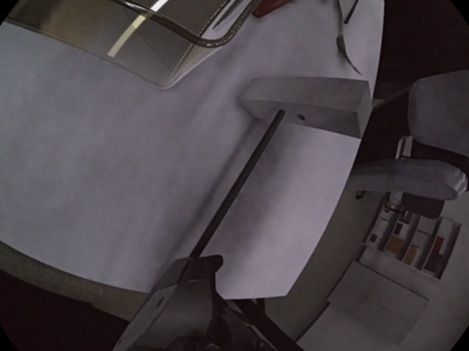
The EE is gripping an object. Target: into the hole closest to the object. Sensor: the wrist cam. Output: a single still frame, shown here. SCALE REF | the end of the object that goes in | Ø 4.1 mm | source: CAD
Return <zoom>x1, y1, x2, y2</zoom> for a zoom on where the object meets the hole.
<zoom>240, 70, 340, 170</zoom>
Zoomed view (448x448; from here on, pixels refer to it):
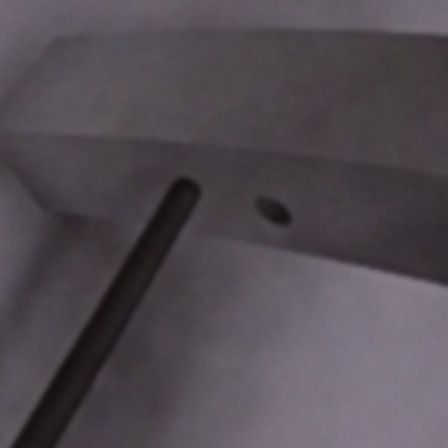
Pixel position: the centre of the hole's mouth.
[273, 211]
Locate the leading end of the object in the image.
[190, 182]
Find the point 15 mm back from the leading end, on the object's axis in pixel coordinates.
[133, 278]
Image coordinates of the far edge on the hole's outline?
[267, 219]
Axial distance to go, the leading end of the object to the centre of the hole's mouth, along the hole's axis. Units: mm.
6.6 mm
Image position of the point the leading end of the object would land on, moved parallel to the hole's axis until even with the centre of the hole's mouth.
[215, 146]
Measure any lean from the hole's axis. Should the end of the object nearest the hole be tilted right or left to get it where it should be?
right
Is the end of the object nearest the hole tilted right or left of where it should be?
left
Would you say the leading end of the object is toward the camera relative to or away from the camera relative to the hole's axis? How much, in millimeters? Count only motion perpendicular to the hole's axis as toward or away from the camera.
Toward, 5.4 mm
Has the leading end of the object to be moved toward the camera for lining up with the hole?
No
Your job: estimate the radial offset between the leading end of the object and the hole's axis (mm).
12.0 mm
